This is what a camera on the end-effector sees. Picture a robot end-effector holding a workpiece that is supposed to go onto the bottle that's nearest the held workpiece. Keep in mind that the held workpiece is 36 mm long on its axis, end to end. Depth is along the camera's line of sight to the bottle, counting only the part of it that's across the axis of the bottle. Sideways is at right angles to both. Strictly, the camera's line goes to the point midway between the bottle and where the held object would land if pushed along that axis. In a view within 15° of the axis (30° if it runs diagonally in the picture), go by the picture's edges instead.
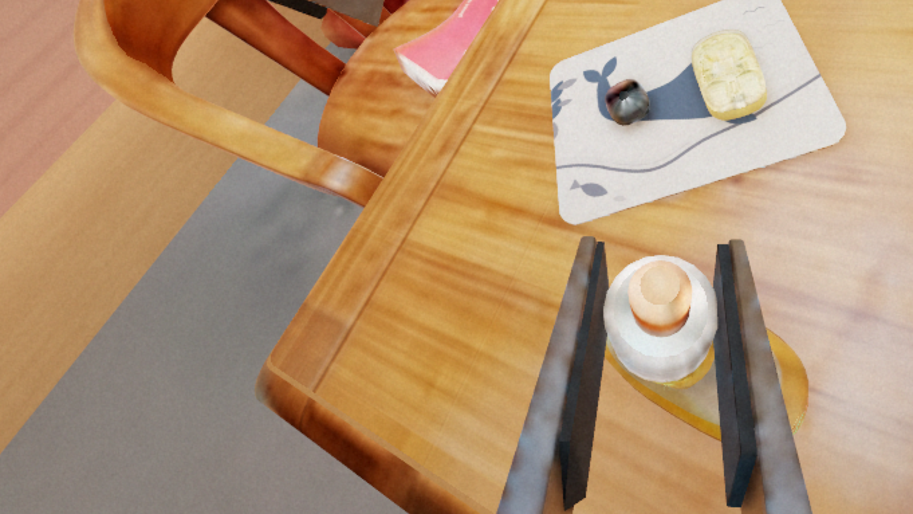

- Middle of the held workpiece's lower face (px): (661, 326)
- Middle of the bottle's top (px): (666, 339)
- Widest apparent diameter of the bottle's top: 87 px
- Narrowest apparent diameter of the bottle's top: 78 px
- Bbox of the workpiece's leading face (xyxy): [610, 276, 713, 382]
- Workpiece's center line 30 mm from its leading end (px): (660, 293)
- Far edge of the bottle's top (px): (633, 319)
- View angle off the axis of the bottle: 17.8 deg
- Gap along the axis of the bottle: 5.4 mm
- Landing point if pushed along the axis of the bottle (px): (666, 329)
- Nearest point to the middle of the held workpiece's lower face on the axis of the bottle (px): (661, 336)
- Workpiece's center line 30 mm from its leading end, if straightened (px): (627, 304)

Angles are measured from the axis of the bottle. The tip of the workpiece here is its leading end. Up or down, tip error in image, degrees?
Down 11.8°

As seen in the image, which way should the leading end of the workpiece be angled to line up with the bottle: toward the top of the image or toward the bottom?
top

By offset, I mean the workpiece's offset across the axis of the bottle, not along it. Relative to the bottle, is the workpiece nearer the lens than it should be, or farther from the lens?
Farther

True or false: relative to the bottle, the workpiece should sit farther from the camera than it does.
False

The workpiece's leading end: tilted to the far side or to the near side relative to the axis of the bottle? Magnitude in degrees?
Far side, 11.4 deg

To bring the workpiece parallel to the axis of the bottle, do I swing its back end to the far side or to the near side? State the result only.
Far side

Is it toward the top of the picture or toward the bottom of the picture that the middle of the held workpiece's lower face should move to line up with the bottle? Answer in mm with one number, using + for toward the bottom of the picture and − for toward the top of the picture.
2.6

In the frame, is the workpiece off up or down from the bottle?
up
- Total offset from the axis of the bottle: 3.0 mm
